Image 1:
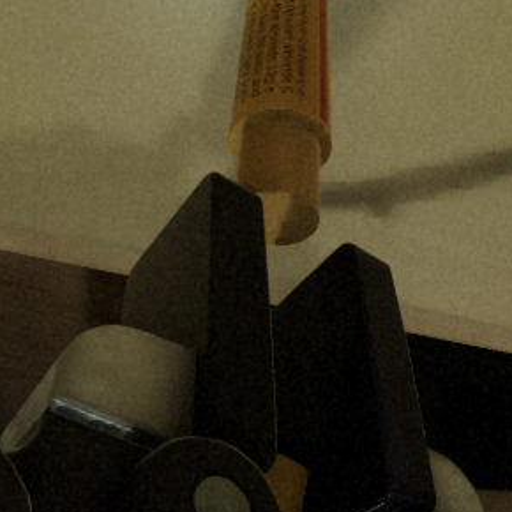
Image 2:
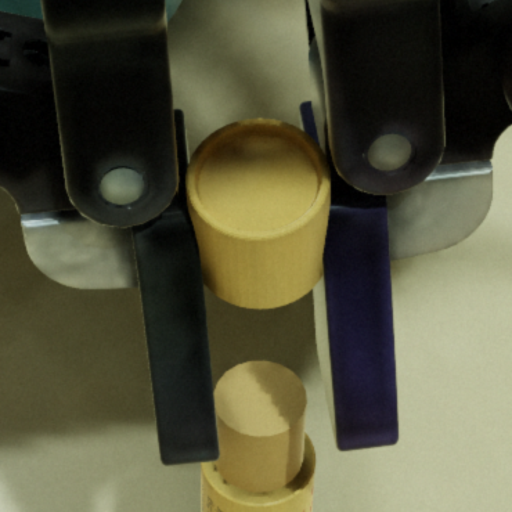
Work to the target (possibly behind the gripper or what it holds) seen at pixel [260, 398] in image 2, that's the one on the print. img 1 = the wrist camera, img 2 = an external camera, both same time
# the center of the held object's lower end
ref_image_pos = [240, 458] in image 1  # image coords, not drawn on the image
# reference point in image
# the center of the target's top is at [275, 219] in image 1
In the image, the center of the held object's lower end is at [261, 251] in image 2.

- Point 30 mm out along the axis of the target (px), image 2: [265, 246]
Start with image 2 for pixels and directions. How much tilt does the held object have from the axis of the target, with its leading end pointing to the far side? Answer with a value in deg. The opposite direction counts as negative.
+7.9
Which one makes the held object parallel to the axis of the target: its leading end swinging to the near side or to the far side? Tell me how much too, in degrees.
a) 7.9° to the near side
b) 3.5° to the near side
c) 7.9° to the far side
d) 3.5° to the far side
a
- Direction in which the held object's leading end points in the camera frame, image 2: [0.10, 0.47, 0.87]
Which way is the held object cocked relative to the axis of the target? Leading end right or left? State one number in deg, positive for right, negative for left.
+2.3
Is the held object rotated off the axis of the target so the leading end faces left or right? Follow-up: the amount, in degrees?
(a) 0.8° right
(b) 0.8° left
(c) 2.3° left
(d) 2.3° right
d
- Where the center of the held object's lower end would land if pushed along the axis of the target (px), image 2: [255, 413]
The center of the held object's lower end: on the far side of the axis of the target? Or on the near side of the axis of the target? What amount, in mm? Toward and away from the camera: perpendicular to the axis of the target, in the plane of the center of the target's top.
Near side, 2.4 mm
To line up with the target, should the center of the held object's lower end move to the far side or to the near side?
Far side
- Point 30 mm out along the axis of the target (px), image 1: [259, 438]
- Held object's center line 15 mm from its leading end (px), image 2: [257, 177]
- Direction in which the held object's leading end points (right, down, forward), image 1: [0.20, -0.87, 0.44]
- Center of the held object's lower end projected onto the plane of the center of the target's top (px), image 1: [259, 225]
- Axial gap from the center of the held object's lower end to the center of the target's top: 32.0 mm
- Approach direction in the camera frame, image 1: [0.08, -0.85, 0.52]
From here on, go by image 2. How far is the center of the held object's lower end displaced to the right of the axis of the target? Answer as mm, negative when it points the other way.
-0.5
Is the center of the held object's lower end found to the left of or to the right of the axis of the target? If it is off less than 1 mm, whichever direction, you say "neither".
neither
